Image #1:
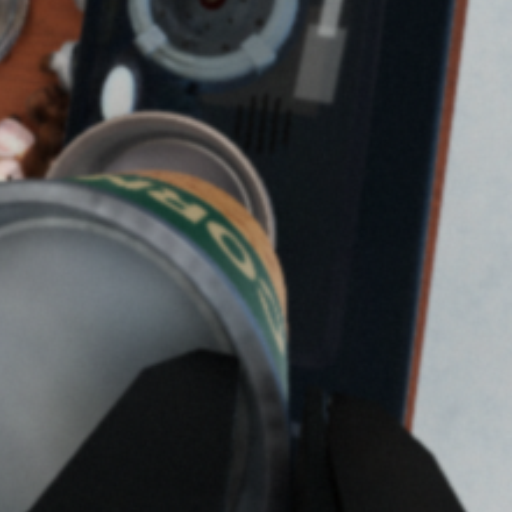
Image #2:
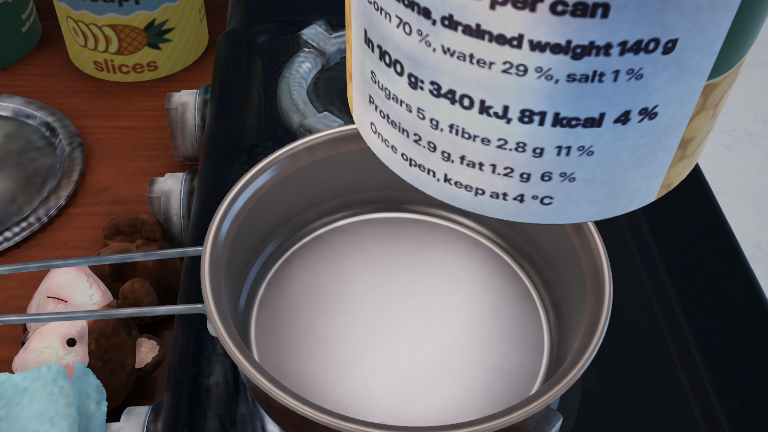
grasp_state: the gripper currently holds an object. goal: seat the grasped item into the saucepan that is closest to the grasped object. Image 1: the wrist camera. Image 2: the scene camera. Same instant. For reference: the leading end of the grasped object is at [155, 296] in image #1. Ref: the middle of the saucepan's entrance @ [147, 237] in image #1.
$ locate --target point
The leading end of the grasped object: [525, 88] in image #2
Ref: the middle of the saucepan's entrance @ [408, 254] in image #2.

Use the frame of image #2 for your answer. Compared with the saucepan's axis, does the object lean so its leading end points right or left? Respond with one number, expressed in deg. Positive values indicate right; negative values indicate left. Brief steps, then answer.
Leading end at [525, 88]
10 mm back along its center line: [533, 45]
If it were straight, that would be at [535, 42]
The difference has a component of 0.8 px left
At about 5.73 px/mm, that's 0.8 / 5.73 = 0.1 mm
Its back end leans asin(0.1 / 10) = 1° that way, so its leading end points right
Final answer: 1
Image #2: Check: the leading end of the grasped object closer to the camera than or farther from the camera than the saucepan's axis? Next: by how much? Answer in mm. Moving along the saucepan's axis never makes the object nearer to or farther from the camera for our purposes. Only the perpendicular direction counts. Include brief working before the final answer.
Image #2: leading end at [525, 88], saucepan at [408, 254]
Image #1: leading end at [155, 296], saucepan at [147, 237]
Let g be the gap along the axis, d the offset away from image #2's camera, and s the offset to the right in image #2
s ≈ 18.6 mm
In image #2 it looks 32.8 mm out along the axis: 0.66 g + 0.75 d - 0.06 s = 32.8
In image #1 it looks 4.2 mm out along the axis: 0.29 g - 0.69 d - 0.66 s = 4.2
Solving: g = 53.1 mm, d = -1.5 mm
Final answer: Closer, 1.5 mm
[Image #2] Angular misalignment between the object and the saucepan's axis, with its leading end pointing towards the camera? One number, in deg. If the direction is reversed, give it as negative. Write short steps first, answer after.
Leading end at [525, 88]
10 mm back along its center line: [533, 45]
If it were straight, that would be at [535, 42]
The difference has a component of 2.7 px closer to the camera
At about 3.17 px/mm, that's 2.7 / 3.17 = 0.9 mm
Its back end leans asin(0.9 / 10) = 5° that way, so its leading end points farther from the camera
Final answer: -5
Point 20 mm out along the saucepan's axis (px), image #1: [132, 244]
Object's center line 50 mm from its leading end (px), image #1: [55, 408]
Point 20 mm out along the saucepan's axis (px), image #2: [414, 194]
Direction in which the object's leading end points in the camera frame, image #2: [-0.01, 0.63, 0.78]
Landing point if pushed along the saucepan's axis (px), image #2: [485, 272]
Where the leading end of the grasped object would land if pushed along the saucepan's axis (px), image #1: [189, 260]
